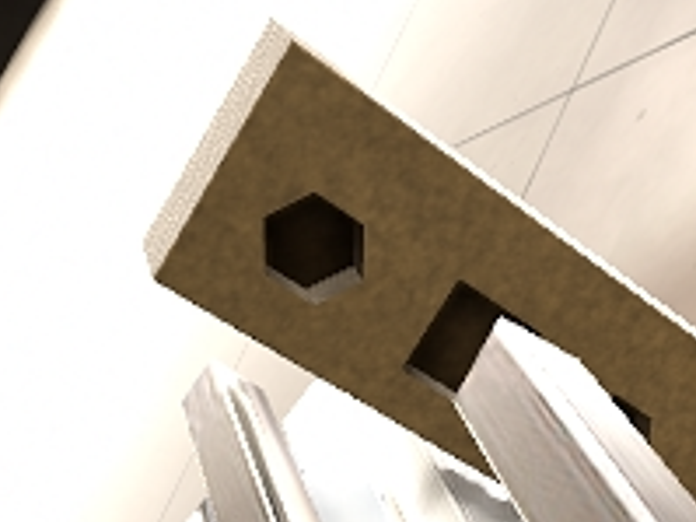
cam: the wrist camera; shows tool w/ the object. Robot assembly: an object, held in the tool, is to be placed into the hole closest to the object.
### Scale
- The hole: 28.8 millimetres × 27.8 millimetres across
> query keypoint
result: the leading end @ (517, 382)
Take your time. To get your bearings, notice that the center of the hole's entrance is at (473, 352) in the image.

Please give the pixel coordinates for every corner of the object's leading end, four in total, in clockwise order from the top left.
(500, 316), (580, 361), (533, 444), (452, 403)

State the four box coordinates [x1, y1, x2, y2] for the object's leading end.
[452, 316, 580, 444]

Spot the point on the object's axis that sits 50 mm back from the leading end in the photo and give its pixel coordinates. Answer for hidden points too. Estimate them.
(571, 458)

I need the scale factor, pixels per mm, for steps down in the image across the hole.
3.7

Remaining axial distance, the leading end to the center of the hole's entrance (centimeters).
5.39 cm

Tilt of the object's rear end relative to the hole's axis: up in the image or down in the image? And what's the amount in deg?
up, 0.4 degrees

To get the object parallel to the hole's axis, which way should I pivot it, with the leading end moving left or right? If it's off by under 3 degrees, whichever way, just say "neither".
neither

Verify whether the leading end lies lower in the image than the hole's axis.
no

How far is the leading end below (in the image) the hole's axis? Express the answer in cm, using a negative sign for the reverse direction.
-1.02

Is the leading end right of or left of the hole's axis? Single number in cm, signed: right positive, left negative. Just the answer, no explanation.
-0.09
